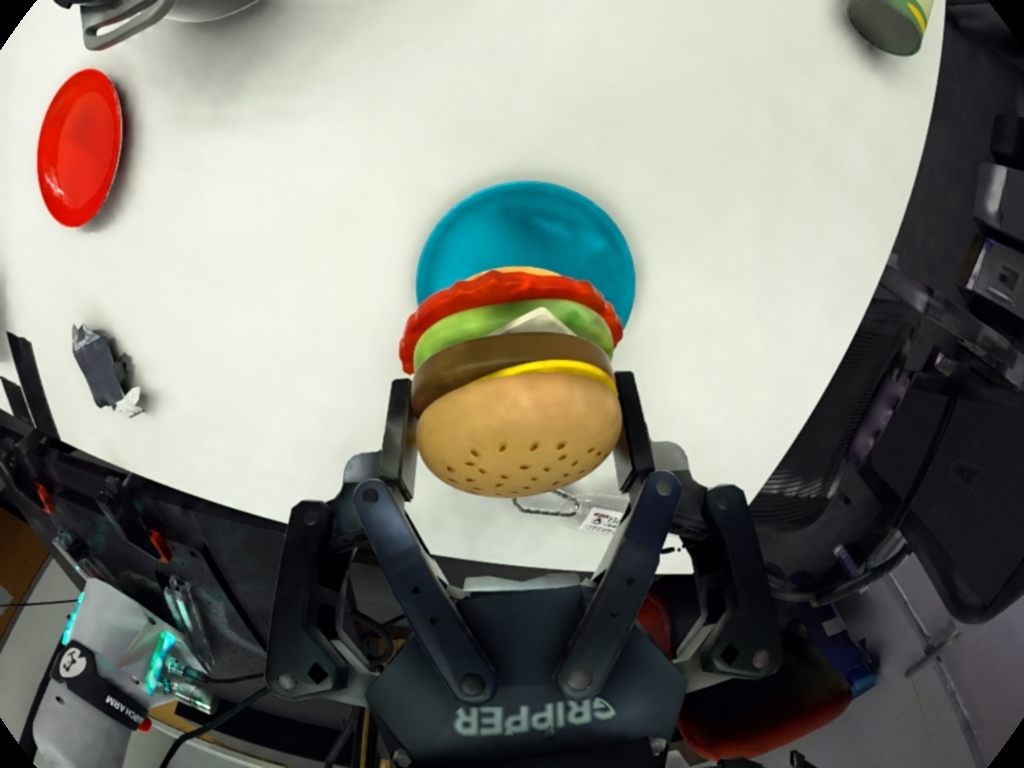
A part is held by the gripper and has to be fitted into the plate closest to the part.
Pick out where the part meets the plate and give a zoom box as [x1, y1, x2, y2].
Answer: [170, 50, 670, 550]
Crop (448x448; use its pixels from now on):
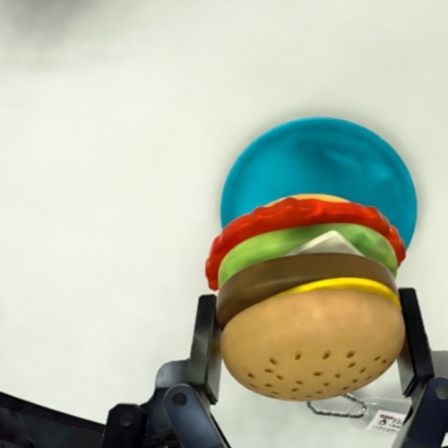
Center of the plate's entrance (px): (319, 217)
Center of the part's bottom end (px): (302, 242)
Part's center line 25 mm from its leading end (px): (310, 292)
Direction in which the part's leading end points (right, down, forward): [-0.12, -0.87, 0.48]
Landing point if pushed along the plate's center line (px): (300, 220)

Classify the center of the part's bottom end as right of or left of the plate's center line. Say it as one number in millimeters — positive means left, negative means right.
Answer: 10

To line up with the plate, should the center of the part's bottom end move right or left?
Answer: Right

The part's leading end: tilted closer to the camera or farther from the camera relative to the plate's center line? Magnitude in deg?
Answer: 31° closer
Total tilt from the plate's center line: 31°
